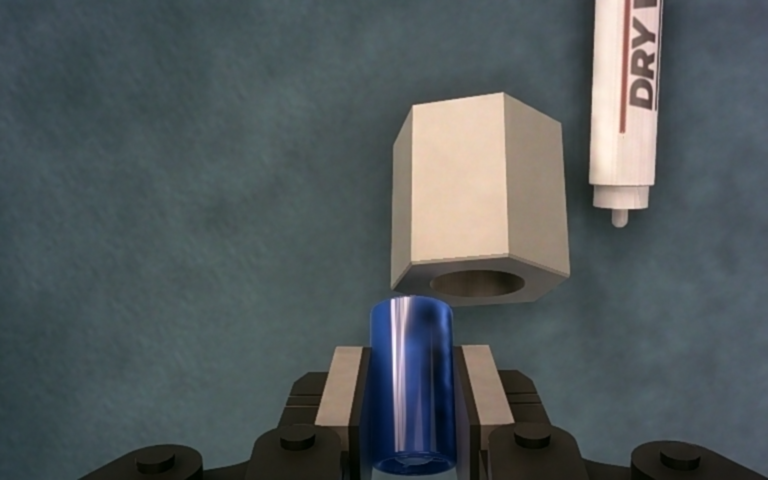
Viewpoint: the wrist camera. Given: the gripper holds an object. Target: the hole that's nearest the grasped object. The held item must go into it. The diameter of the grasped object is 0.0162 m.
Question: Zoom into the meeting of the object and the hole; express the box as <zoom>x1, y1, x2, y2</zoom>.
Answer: <zoom>220, 120, 580, 480</zoom>
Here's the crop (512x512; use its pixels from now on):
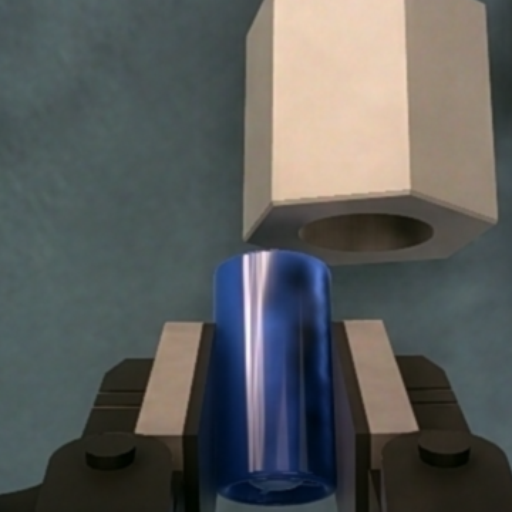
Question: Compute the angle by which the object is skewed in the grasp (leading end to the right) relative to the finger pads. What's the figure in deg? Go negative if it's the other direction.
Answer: -0.2
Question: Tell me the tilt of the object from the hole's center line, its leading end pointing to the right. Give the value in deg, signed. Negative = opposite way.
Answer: -2.0
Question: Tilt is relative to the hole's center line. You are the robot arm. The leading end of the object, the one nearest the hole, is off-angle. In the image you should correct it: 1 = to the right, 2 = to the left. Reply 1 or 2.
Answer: 1
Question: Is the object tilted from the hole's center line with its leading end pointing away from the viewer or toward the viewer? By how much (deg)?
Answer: 10.2° away
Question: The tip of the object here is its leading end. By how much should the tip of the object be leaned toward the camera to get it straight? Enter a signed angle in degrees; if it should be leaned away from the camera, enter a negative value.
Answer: 10.2°
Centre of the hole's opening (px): (366, 233)
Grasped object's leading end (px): (272, 274)
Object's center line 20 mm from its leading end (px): (274, 414)
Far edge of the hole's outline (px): (363, 252)
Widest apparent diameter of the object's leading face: 116 px
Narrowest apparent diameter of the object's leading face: 49 px
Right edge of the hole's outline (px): (434, 233)
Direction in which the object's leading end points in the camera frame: [0.00, -0.87, 0.50]
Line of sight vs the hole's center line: 73.3°
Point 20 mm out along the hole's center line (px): (368, 376)
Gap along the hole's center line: 6 mm
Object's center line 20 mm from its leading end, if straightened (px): (270, 420)
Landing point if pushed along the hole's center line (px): (272, 233)
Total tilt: 10.4°
